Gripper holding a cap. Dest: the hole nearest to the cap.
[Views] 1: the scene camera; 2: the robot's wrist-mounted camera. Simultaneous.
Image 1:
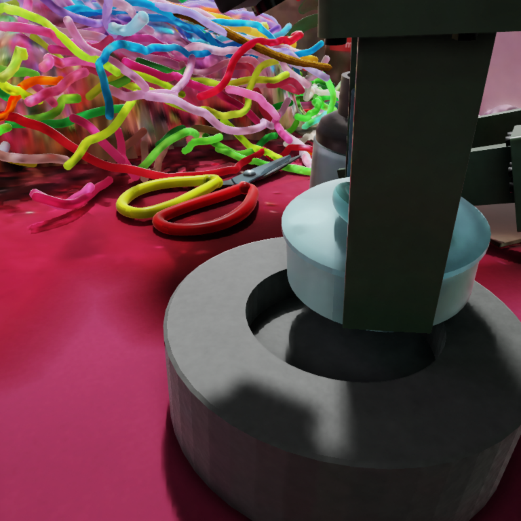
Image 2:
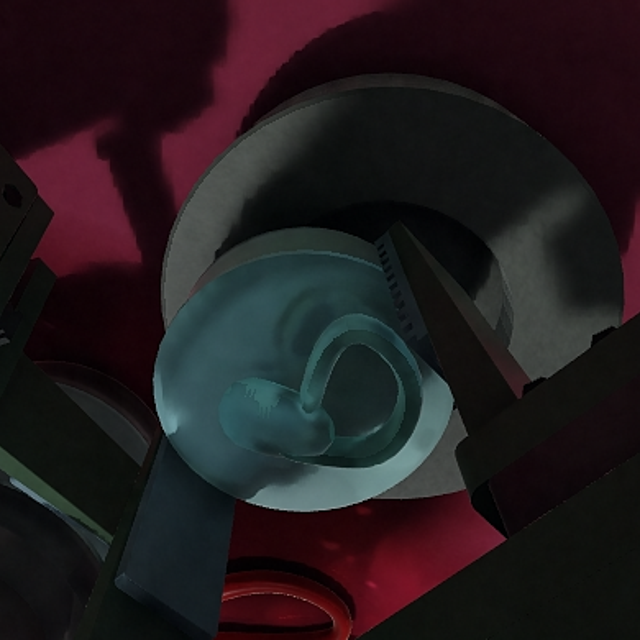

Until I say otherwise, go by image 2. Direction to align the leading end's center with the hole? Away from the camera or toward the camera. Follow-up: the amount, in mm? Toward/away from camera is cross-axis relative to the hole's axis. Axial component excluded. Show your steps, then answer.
Image 2: leading end at x=305, y=343, hole at x=383, y=322
Image 1: leading end at x=375, y=272, hole at x=343, y=312
Let g be the gap along the axis, d the offset away from image 2's camera, and s the offset to the right in image 2
s ≈ -19.4 mm
In image 2 it looks 5.7 mm out along the axis: 0.48 g + 0.87 d + 0.11 s = 5.7
In image 1 it looks 15.8 mm out along the axis: 0.82 g + 0.39 d - 0.42 s = 15.8
Solving: g = 6.8 mm, d = 5.2 mm
=> Toward, 5.2 mm
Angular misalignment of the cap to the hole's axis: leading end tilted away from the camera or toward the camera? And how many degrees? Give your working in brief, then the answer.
If it were straight, the cap would be seen about 31° from end-on
It's seen about 30° from end-on
Its back end leans 31 - 30 = 1° toward the camera, so its leading end points away from the camera
=> Away, 1 degree
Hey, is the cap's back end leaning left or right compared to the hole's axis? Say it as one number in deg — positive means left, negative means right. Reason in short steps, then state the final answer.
Leading end at x=305, y=343
30 mm back along its center line: x=305, y=415
If it were straight, that would be at x=288, y=417
The difference has a component of 16.9 px right
At about 4.76 px/mm, that's 16.9 / 4.76 = 3.6 mm
Its back end leans asin(3.6 / 30) = 7° that way, so its leading end points left
=> -7
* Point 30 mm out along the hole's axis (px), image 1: x=355, y=232
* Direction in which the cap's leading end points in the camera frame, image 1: [0.05, 0.83, 0.56]
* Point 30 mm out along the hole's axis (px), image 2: x=383, y=388
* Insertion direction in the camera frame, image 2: [0.10, -0.36, 0.93]
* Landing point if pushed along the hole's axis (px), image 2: x=308, y=330
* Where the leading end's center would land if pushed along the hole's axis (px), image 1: x=372, y=288
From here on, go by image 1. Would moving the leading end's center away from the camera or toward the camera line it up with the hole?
Toward
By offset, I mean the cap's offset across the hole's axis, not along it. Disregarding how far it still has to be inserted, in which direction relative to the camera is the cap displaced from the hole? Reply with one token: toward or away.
away
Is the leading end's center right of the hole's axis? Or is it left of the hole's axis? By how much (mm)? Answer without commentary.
Right, 8.8 mm
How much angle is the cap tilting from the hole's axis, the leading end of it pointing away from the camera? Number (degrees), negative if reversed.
6
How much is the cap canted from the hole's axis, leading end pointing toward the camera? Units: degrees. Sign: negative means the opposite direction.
-6
